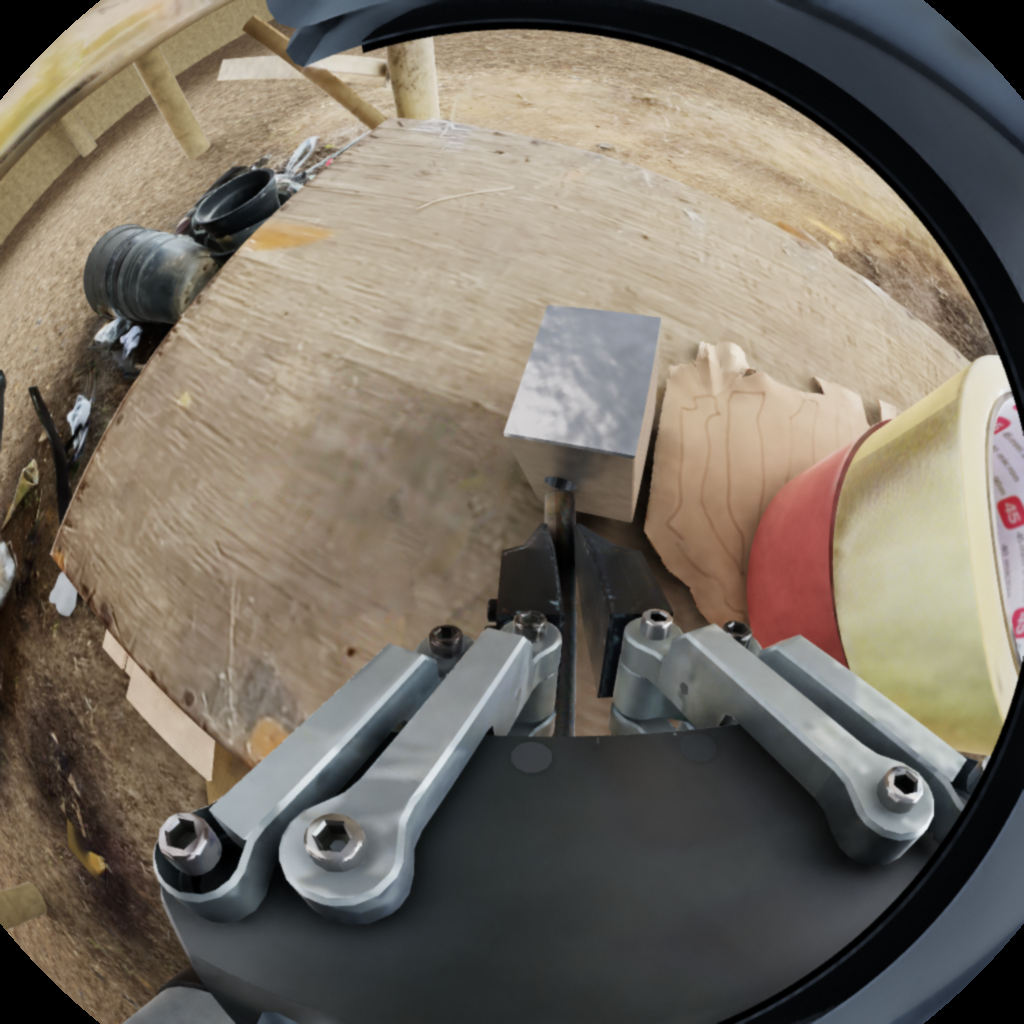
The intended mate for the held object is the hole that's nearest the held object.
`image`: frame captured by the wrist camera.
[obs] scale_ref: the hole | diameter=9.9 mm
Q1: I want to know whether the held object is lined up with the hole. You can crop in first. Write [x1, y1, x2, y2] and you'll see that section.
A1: [470, 440, 610, 580]
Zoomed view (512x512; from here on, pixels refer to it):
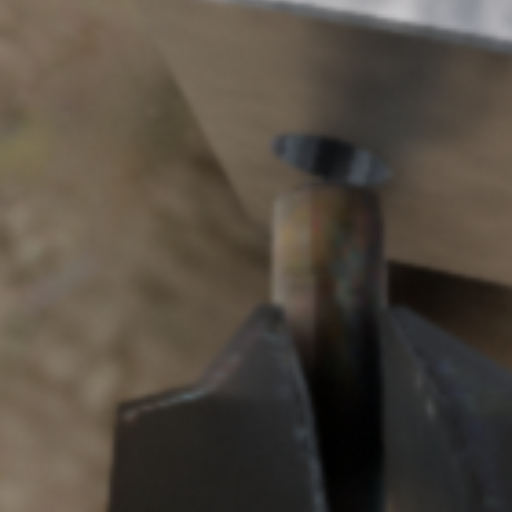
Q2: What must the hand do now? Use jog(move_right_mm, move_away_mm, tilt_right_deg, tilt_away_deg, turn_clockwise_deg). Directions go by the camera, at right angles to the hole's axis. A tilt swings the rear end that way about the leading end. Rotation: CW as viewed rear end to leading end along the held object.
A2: jog(-0.6, -5.0, -15, 0, 0)
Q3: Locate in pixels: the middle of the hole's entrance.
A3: (329, 159)
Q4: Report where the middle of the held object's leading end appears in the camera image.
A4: (328, 190)
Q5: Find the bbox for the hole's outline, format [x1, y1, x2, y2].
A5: [270, 133, 389, 184]
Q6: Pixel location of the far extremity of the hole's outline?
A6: (324, 178)
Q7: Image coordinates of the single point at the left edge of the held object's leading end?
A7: (275, 189)
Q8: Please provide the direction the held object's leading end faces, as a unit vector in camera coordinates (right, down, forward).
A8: [0.02, -0.97, 0.26]
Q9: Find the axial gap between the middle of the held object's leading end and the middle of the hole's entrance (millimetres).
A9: 0.8 mm
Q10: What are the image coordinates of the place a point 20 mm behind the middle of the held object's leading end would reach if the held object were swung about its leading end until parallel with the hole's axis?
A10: (263, 420)
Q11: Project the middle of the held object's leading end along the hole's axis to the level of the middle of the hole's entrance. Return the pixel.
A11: (331, 180)
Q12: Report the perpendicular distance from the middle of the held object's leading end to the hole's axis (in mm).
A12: 5.1 mm
